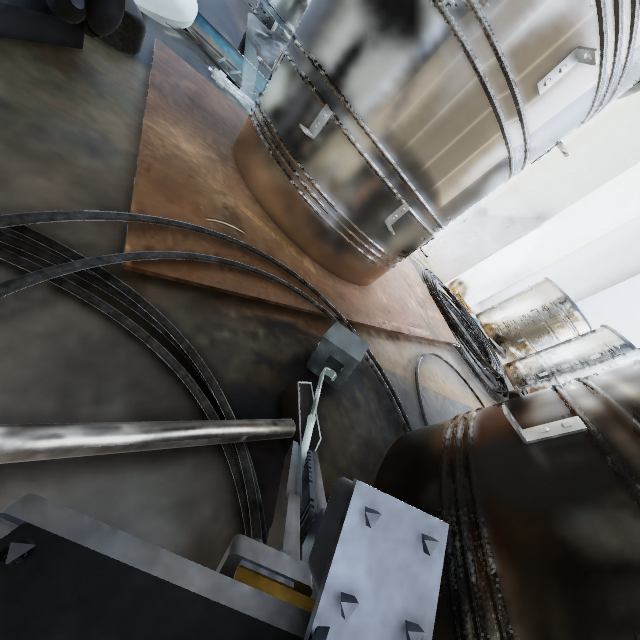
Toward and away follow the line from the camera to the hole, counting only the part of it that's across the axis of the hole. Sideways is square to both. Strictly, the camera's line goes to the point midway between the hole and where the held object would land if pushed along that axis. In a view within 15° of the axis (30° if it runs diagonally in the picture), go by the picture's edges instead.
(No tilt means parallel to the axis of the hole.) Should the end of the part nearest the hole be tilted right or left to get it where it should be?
right
